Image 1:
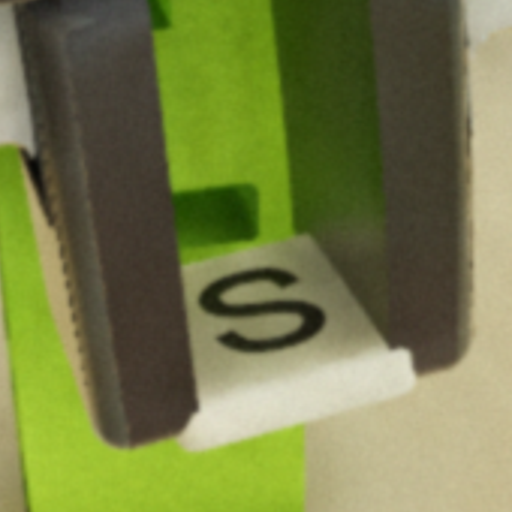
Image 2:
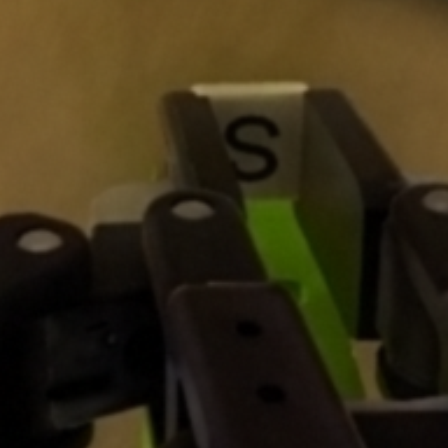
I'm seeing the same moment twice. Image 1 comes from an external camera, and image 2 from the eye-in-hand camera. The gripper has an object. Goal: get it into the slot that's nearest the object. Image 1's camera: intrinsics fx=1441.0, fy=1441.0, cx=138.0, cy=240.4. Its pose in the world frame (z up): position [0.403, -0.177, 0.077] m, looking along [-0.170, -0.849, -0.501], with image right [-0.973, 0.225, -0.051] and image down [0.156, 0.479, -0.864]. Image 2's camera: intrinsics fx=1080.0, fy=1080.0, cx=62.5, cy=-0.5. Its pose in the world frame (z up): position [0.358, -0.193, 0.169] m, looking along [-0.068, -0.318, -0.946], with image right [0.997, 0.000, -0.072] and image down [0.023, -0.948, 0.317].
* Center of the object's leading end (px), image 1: [228, 273]
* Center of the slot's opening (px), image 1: [156, 223]
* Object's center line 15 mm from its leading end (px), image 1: [284, 372]
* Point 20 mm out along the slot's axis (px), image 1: [194, 333]
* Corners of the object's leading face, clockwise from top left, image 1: [116, 278], [330, 222], [335, 268], [125, 324]
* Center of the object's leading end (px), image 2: [246, 196]
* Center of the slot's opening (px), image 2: [245, 286]
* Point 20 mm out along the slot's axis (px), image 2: [261, 182]
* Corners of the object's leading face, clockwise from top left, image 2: [185, 190], [300, 187], [308, 202], [189, 204]
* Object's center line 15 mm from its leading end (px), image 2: [250, 110]
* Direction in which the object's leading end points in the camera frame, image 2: [0.01, 0.95, 0.31]
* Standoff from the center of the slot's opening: 2.03 cm
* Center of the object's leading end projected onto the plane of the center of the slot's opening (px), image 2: [230, 304]
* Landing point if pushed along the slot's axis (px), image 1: [184, 166]

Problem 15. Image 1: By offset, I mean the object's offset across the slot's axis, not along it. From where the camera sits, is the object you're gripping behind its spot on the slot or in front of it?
In front

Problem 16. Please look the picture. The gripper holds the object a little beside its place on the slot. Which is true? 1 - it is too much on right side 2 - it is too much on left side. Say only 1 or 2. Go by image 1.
1

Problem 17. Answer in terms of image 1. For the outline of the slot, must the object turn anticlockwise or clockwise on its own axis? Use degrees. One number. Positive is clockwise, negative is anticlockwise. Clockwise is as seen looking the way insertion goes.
6

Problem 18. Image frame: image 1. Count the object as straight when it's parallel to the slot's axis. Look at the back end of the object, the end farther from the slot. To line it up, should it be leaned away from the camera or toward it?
Toward it

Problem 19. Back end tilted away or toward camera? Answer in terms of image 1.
away
